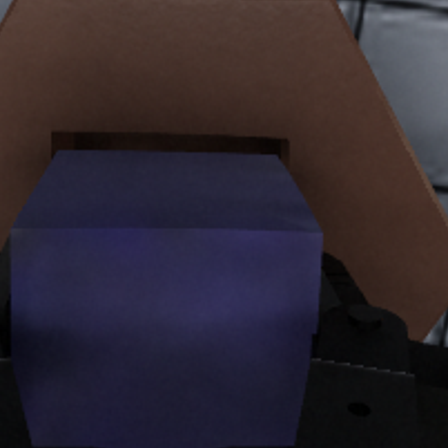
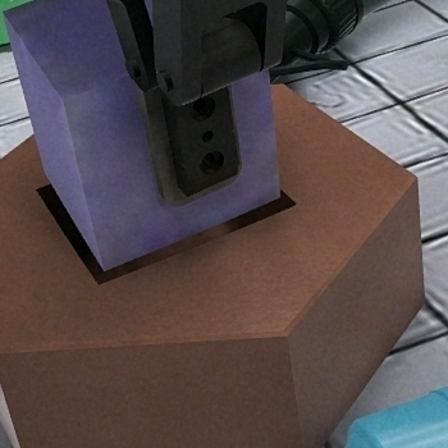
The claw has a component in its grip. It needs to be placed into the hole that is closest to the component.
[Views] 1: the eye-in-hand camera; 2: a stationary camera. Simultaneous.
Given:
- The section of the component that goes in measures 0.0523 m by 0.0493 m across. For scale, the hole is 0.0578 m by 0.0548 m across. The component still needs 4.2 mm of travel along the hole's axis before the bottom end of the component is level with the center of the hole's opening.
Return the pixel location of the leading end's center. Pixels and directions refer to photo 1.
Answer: (164, 260)
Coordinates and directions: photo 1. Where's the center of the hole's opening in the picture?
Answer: (166, 254)
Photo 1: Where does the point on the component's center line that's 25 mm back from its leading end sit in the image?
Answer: (167, 311)
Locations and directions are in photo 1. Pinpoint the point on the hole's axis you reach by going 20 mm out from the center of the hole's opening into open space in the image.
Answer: (158, 288)
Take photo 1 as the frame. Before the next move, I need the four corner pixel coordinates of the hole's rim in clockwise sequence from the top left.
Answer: (51, 128), (290, 137), (279, 377), (52, 361)
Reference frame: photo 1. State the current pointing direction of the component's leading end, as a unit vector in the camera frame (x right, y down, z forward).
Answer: [0.00, -0.19, 0.98]
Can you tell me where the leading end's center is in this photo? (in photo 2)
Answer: (155, 185)
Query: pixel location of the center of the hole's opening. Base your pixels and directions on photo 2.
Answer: (157, 197)
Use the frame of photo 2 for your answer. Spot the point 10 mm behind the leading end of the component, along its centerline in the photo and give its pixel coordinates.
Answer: (149, 156)
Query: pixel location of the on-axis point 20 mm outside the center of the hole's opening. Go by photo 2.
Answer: (145, 136)
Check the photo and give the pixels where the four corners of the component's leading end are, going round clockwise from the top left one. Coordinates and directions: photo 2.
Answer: (39, 173), (197, 110), (281, 197), (105, 272)
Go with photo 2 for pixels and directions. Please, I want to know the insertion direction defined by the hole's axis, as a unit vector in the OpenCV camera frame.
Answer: [0.19, 0.85, 0.49]
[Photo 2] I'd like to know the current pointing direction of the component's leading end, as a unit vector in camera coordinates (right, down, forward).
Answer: [0.17, 0.79, 0.58]
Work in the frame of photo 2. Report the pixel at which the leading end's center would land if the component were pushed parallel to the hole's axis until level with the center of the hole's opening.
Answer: (157, 197)
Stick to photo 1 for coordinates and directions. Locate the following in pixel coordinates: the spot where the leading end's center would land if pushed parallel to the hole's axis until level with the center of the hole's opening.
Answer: (166, 254)
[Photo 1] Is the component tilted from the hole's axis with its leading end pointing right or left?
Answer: left
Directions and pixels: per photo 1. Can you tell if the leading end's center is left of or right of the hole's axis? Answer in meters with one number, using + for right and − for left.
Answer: -0.0001
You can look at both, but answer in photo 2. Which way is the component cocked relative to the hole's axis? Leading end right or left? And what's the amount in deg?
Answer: 0°
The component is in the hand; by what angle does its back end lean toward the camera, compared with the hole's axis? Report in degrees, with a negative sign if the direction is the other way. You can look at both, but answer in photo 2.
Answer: 7
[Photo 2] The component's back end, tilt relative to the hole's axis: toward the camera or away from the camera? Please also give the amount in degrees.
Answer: 7° toward
